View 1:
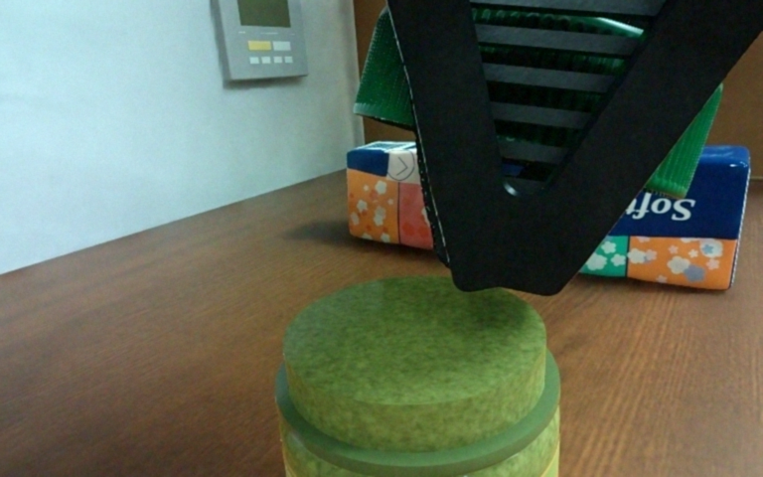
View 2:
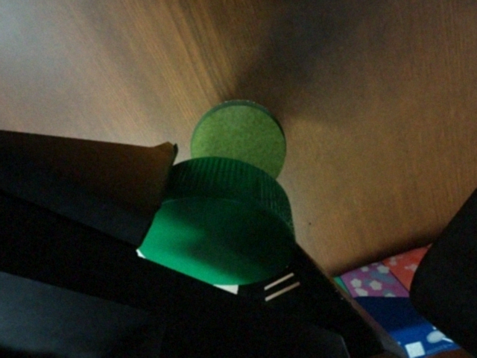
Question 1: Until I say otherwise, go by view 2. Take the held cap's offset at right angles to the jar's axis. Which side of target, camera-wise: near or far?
Far.
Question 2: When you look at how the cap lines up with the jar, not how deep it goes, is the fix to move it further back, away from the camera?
No
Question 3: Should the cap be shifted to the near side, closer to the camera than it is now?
Yes
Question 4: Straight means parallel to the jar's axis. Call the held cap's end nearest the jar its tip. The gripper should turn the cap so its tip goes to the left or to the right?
So the tip goes to the left.
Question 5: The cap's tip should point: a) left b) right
a
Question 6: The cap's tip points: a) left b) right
b
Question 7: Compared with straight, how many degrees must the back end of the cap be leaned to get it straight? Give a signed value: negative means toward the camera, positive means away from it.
-19.8°
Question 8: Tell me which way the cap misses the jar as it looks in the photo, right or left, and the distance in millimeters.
Left, 8 millimeters
